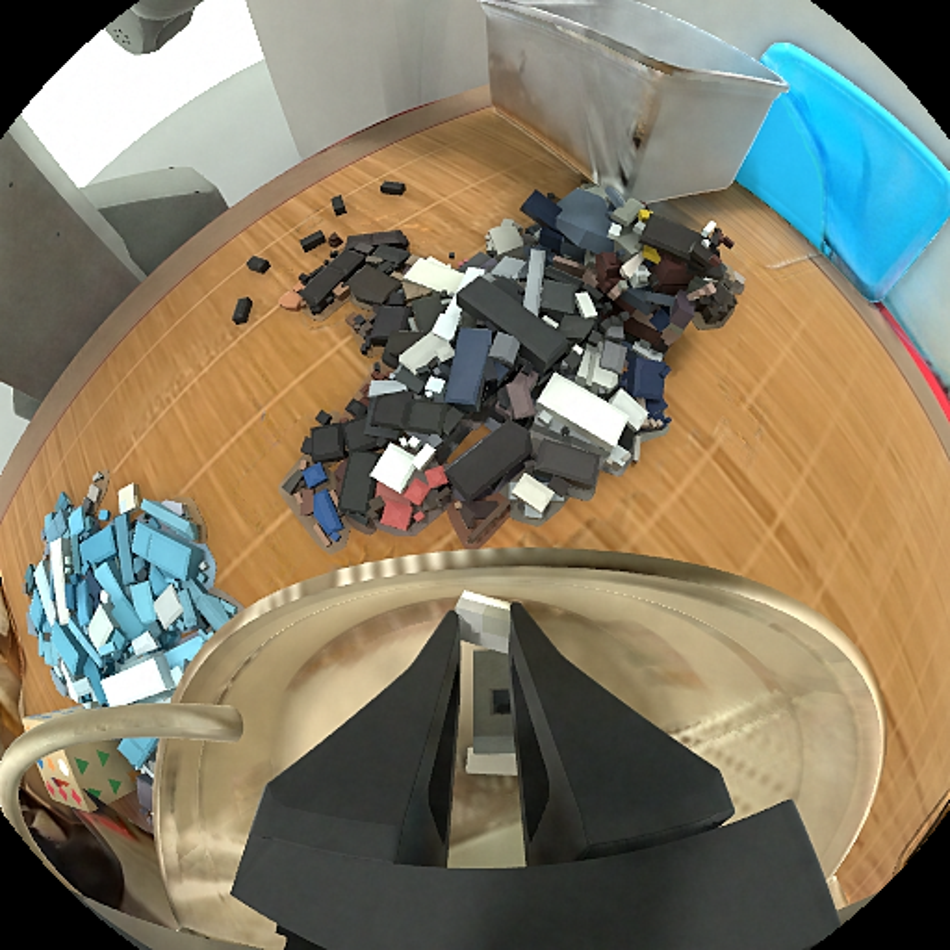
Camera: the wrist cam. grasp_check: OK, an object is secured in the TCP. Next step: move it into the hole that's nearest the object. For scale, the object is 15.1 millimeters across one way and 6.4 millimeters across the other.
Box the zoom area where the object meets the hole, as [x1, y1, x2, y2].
[360, 540, 570, 750]
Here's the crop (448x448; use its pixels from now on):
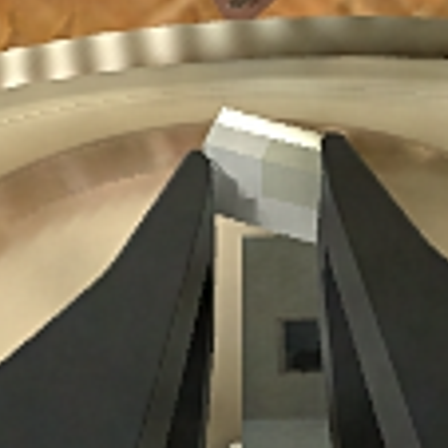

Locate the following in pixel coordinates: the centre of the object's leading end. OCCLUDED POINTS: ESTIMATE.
(269, 210)

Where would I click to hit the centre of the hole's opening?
(345, 343)

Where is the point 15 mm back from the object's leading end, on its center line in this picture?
(269, 141)

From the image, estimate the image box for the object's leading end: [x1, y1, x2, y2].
[209, 179, 329, 243]

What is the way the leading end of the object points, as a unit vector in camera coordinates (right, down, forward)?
[0.02, 0.85, 0.52]

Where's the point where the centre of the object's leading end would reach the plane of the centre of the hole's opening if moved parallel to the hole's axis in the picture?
(268, 331)

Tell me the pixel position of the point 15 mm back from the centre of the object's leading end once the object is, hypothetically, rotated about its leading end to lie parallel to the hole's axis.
(270, 128)

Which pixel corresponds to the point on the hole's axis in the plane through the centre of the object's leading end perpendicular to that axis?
(358, 222)

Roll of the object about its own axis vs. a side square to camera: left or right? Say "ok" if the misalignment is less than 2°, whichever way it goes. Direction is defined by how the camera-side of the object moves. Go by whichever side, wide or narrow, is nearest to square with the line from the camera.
Left

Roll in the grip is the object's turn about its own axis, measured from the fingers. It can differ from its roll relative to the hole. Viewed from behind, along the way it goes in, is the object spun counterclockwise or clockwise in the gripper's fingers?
clockwise

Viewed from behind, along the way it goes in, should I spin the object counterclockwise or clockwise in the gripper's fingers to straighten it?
counterclockwise

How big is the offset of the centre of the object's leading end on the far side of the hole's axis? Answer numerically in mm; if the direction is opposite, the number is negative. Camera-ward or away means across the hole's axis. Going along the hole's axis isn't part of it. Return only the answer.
+1.7

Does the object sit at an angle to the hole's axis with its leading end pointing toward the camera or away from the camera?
Away

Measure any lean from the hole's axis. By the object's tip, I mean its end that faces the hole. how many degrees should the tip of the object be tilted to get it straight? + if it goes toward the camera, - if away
+9°

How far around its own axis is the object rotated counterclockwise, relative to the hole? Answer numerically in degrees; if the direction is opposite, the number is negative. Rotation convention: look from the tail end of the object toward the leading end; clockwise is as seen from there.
-21

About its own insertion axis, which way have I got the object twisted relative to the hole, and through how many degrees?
Clockwise, through 21 degrees.
